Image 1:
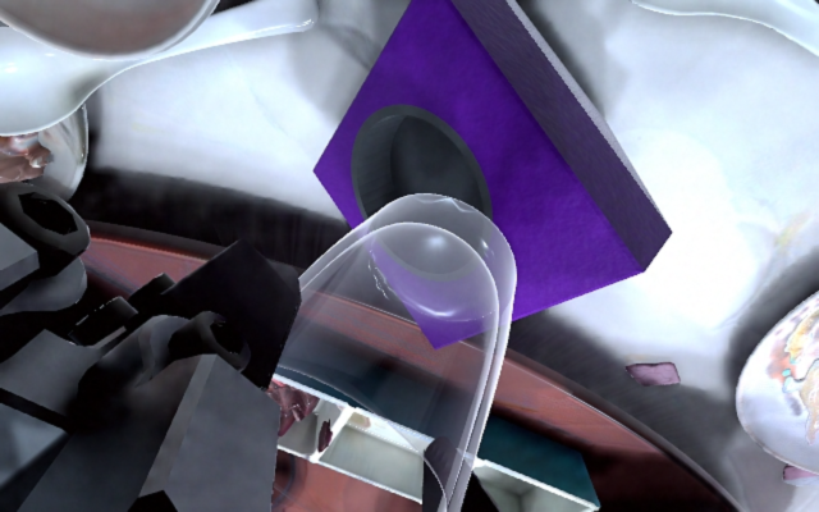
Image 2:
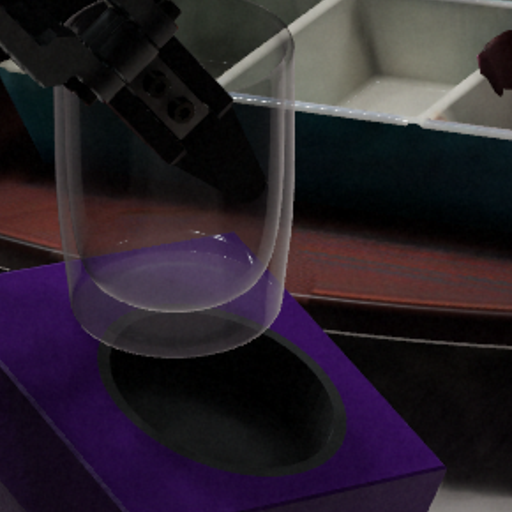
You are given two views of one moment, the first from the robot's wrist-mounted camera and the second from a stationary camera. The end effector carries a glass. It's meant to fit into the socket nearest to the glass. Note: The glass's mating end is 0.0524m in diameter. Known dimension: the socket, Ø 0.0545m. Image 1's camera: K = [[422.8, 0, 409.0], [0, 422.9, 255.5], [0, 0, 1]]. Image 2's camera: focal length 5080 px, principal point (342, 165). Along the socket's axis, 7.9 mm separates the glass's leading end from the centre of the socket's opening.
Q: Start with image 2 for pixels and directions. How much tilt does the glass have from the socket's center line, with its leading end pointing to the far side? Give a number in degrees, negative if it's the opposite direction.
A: -1

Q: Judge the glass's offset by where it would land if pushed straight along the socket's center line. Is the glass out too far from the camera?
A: Yes

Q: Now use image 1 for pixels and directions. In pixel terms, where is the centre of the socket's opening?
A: (413, 200)

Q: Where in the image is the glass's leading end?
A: (438, 263)

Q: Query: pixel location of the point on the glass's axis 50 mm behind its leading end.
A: (365, 385)

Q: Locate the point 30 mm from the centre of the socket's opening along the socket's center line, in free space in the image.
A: (344, 236)

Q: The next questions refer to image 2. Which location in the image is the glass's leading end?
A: (176, 304)

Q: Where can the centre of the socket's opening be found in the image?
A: (222, 388)

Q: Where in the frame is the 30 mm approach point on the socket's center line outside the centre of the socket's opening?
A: (264, 289)

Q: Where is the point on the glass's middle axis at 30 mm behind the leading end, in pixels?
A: (175, 192)

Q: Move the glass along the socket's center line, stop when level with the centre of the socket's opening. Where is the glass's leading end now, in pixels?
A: (165, 329)

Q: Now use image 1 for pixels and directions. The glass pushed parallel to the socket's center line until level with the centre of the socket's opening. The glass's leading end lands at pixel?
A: (453, 252)

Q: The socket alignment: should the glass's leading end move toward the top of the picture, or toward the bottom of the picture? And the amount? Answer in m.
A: up, 0.0216 m
